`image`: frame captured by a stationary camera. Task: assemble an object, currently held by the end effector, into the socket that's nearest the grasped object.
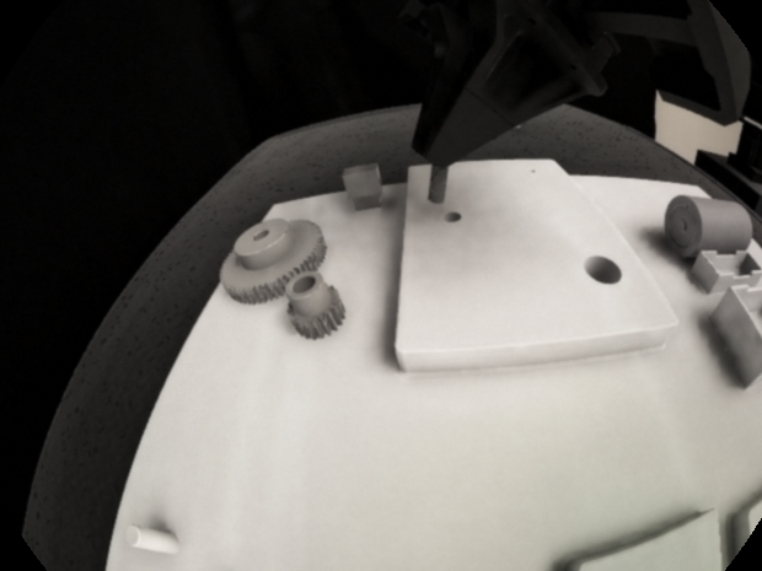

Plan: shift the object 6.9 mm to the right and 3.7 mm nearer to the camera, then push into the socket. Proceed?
No. Swing the object's upper end 12° to the left and 6° nearer to the camera, pivoting on its leading end. Then make that move, and push it straight in.
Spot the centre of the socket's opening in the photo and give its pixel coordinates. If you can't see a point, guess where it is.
[451, 216]
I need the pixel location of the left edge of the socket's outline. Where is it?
[442, 217]
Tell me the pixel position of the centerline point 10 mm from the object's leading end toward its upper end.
[438, 181]
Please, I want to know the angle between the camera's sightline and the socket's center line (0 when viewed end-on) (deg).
59
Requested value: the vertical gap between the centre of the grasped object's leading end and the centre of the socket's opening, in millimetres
7.4
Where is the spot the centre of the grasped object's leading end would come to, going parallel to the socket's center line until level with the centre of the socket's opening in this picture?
[437, 213]
